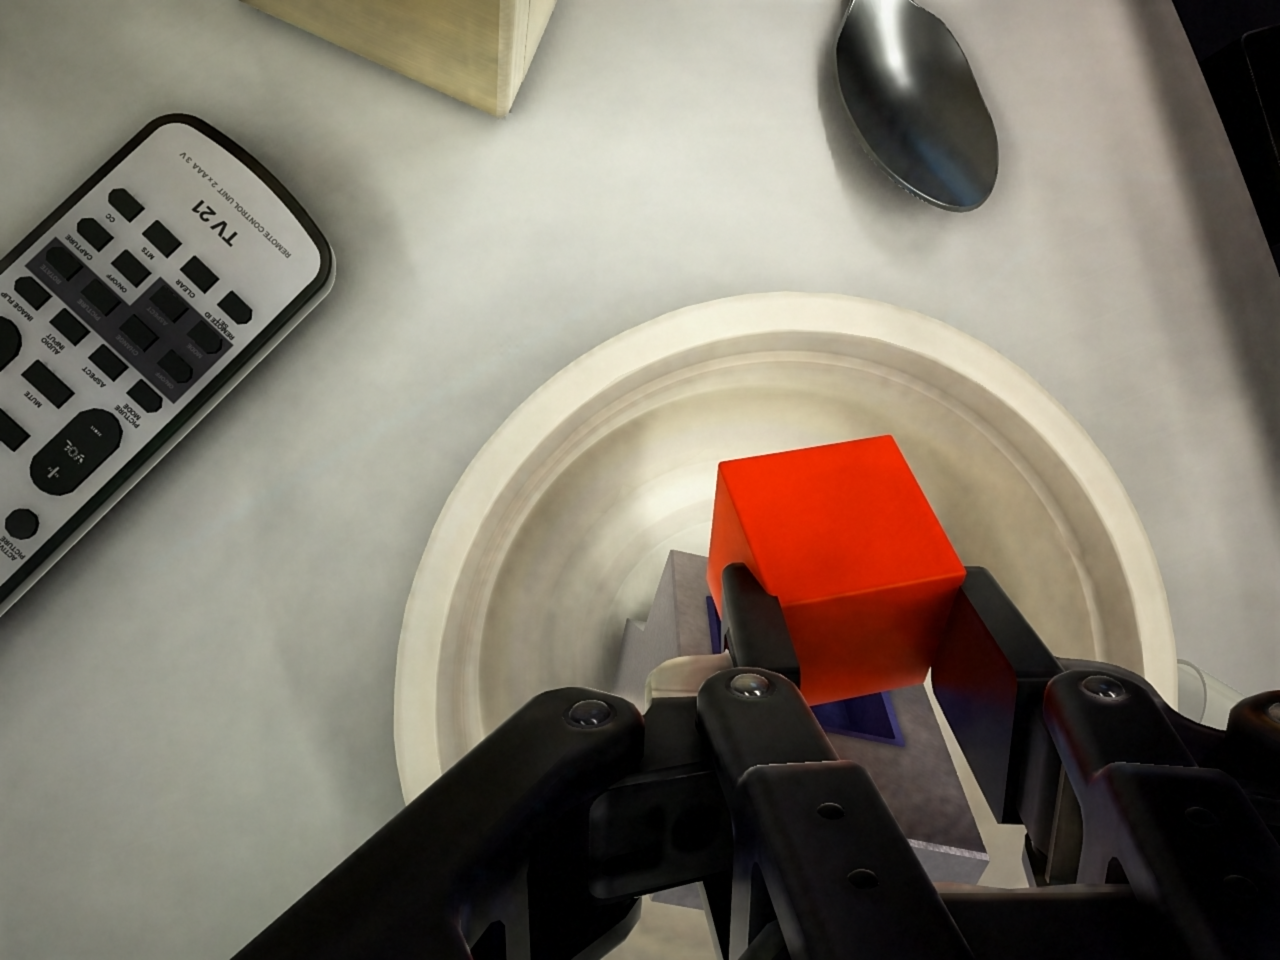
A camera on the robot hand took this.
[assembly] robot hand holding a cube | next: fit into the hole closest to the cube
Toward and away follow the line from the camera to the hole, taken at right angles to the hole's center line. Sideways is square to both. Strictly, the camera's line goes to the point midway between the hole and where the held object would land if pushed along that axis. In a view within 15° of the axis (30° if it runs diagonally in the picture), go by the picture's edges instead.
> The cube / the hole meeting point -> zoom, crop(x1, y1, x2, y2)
crop(530, 390, 1100, 960)
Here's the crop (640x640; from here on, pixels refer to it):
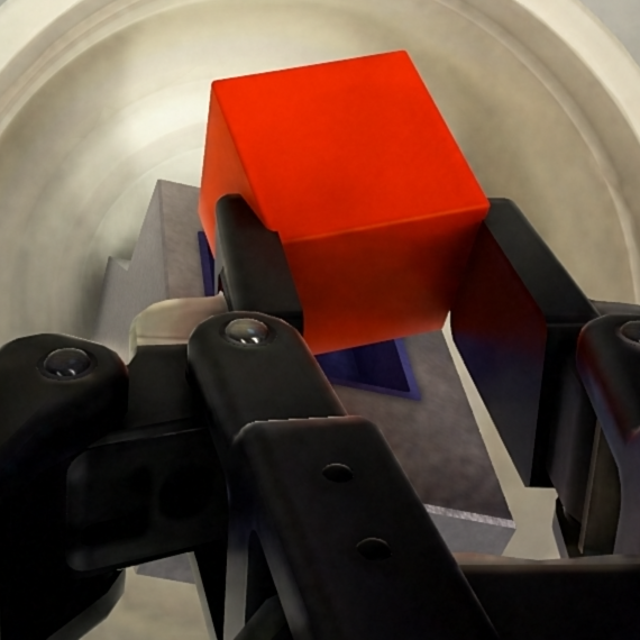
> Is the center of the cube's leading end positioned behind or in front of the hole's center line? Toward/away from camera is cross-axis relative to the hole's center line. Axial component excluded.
in front
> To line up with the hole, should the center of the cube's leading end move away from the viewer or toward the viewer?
away
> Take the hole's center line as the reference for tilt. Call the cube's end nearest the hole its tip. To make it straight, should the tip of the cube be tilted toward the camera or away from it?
The tip should be tilted 22° toward the camera.
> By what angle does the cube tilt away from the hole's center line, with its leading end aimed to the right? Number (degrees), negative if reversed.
7
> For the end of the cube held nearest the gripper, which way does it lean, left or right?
left
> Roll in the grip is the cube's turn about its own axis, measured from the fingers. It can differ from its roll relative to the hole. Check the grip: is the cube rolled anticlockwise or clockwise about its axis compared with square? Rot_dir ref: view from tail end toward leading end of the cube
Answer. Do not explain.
anticlockwise
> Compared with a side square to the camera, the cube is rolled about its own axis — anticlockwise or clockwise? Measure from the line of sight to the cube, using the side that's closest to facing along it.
anticlockwise
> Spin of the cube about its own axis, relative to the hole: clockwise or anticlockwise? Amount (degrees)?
anticlockwise, 15°
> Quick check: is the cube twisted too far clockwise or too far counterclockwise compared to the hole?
counterclockwise
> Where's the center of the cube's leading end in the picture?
[315, 267]
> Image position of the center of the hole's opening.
[302, 310]
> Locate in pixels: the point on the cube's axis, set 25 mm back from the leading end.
[338, 157]
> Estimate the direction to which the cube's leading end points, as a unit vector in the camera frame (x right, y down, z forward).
[-0.01, 0.69, 0.72]
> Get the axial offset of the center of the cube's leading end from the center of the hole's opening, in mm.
13 mm
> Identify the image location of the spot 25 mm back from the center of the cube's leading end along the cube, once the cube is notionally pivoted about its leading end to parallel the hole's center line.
[373, 128]
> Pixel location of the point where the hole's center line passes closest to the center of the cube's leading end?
[330, 245]
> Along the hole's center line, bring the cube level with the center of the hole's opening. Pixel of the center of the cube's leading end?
[288, 333]
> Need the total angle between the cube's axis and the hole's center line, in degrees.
23°
